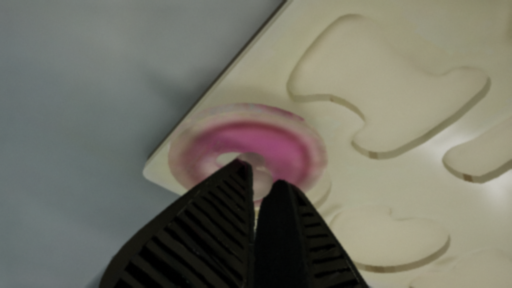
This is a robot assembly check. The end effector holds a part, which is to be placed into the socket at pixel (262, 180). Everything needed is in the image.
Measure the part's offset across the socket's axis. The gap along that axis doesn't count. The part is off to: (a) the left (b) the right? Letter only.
a
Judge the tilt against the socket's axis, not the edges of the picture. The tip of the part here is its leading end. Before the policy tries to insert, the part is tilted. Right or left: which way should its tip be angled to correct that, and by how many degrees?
Right, 10 degrees
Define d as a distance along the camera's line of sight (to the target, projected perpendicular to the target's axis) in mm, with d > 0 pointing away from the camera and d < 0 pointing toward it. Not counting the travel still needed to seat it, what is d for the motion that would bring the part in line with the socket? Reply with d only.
19
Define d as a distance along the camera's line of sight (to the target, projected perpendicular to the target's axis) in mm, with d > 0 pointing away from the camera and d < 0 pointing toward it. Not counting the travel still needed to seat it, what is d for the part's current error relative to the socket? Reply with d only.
-19
